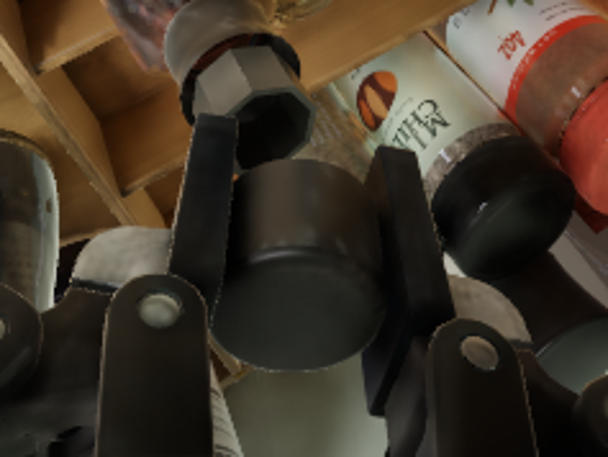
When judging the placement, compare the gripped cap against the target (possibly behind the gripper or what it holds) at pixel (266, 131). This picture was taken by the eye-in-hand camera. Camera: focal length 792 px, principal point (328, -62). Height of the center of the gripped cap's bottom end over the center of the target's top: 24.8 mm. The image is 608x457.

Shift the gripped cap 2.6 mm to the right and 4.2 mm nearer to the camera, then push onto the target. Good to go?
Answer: Not yet. That move goes the wrong way. Tilt the gripped cap's tail end 21° to the right and 9° further from the camera, pivoting on its leading end. Shift the gripped cap 2.6 mm to the right and 4.2 mm further from the camera. Then guide it straight on.
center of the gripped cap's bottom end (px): (296, 219)
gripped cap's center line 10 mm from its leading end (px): (296, 269)
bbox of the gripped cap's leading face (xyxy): [215, 157, 376, 274]
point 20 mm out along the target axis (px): (306, 204)
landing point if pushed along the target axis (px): (246, 125)
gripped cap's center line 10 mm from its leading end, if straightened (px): (320, 265)
